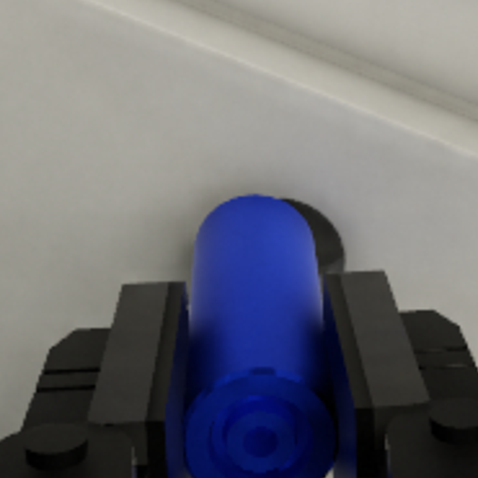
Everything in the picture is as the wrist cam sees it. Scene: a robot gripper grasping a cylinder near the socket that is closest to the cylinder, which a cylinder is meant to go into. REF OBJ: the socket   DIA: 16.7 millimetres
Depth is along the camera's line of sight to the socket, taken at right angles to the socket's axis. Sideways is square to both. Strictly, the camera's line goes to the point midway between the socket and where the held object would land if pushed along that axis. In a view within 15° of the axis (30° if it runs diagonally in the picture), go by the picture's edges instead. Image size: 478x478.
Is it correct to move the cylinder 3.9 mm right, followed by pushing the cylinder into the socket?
No. Tilt the cylinder's tail end 12° left and 8° away from the camera, pivoting on its leading end. Then make that move, and slide it straight in.
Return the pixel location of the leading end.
[254, 249]
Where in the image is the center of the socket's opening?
[283, 256]
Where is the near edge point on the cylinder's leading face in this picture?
[278, 197]
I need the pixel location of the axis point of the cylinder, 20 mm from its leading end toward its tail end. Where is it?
[256, 314]
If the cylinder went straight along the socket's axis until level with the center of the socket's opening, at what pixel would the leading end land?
[259, 240]
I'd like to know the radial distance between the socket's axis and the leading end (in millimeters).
3.9 mm
